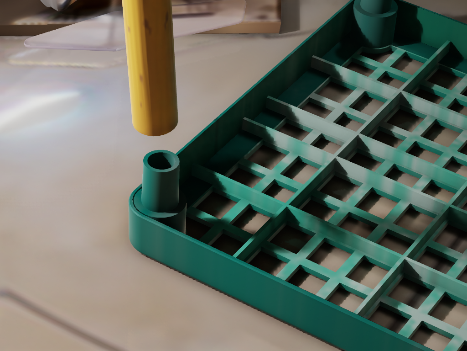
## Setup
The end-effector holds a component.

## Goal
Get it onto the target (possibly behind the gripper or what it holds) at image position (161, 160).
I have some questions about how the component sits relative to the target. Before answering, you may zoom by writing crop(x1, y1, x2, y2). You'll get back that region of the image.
crop(60, 0, 280, 220)
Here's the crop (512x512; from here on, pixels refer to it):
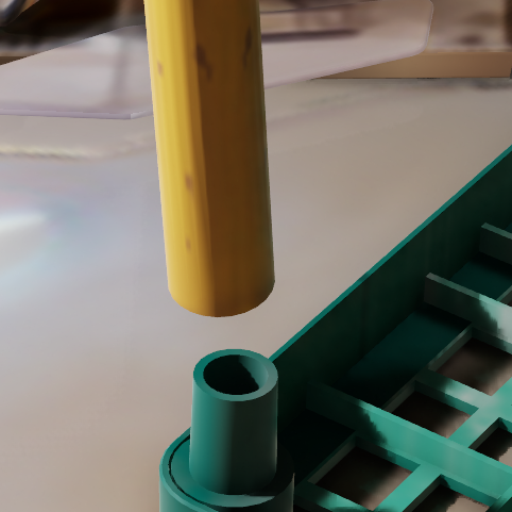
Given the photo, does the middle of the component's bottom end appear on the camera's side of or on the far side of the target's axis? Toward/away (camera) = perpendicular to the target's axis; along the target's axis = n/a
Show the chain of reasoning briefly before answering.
Lower end at [221, 280], target at [235, 374]
Gap along the axis ≈ 16.0 mm
Pushed straight on, it lands at [219, 350]
Its miss has a component of 23.9 px away from the camera
Scale that way ≈ 3.35 px/mm
Offset = 23.9 / 3.35 = 7.1 mm
Answer: Far side
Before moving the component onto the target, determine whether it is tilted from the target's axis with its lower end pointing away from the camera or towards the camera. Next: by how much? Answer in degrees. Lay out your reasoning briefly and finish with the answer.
Lower end at [221, 280]
50 mm back along its center line: [206, 64]
If it were straight, that would be at [227, 49]
The difference has a component of 14.7 px towards the camera
At about 3.18 px/mm, that's 14.7 / 3.18 = 4.6 mm
Its rear end leans asin(4.6 / 50) = 5° that way, so its lower end points away from the camera
Answer: 5° away
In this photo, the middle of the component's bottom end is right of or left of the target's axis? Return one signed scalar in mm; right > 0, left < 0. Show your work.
Lower end at [221, 280], target at [235, 374]
Gap along the axis ≈ 16.0 mm
Pushed straight on, it lands at [219, 350]
Its miss has a component of 16.6 px left
Scale that way ≈ 5.43 px/mm
Offset = 16.6 / 5.43 = 3.1 mm
Answer: -3.1
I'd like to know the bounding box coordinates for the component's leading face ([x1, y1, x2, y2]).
[167, 245, 275, 317]
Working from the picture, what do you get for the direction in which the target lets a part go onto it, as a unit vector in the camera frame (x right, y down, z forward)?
[-0.05, 0.78, 0.62]
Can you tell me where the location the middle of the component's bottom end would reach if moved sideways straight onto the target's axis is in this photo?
[237, 305]
